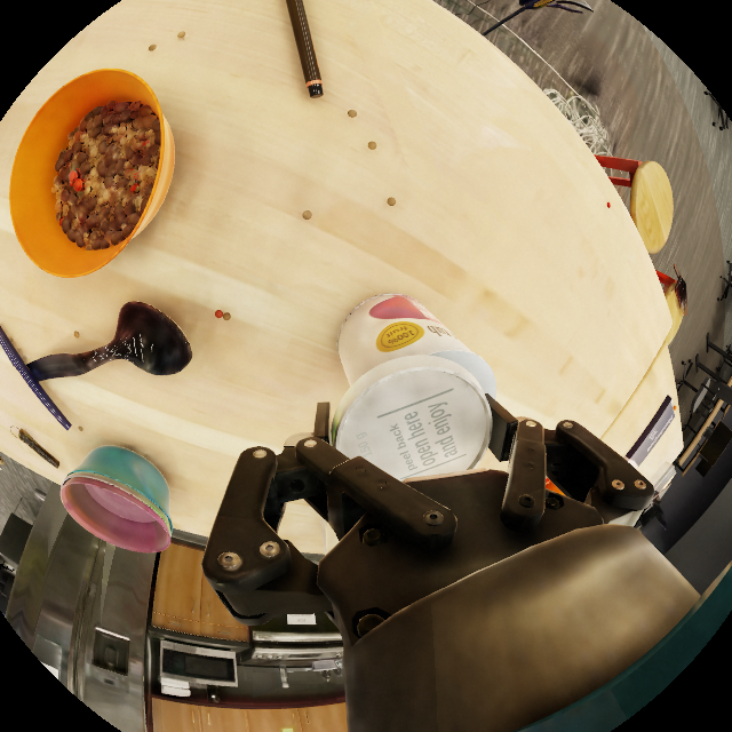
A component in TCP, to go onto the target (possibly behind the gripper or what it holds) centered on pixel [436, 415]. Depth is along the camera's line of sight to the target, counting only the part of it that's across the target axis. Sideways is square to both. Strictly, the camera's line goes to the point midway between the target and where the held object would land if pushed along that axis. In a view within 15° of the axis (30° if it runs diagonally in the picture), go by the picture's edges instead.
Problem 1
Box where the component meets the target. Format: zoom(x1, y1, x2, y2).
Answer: zoom(220, 280, 590, 650)
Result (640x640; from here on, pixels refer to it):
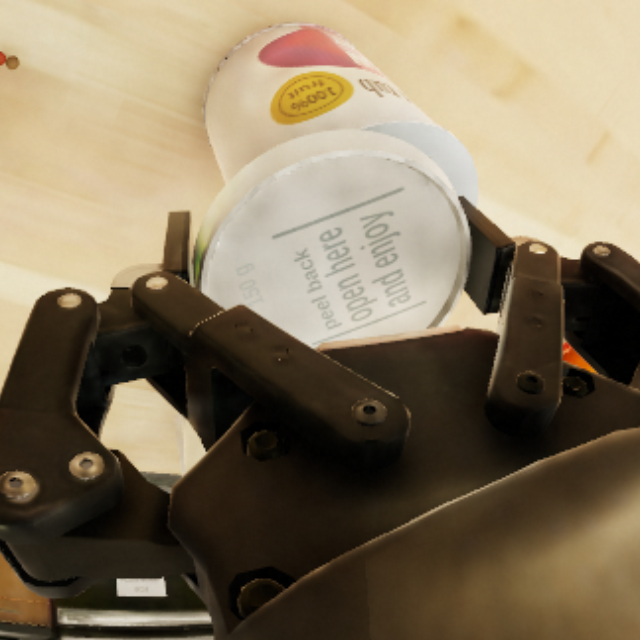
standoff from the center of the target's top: 9.6 mm
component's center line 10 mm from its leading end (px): [343, 284]
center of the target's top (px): [374, 234]
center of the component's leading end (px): [334, 265]
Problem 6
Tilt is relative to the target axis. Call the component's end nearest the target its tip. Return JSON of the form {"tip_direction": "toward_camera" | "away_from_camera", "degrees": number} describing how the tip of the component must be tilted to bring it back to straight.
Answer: {"tip_direction": "toward_camera", "degrees": 14}
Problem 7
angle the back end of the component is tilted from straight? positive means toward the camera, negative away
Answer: +14°
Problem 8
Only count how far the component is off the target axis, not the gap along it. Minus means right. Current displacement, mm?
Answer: 14.4 mm
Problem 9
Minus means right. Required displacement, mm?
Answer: -14.4 mm
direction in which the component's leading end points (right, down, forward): [-0.10, -0.32, 0.94]
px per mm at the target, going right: 3.3
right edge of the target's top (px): [478, 169]
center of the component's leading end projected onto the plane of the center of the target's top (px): [323, 243]
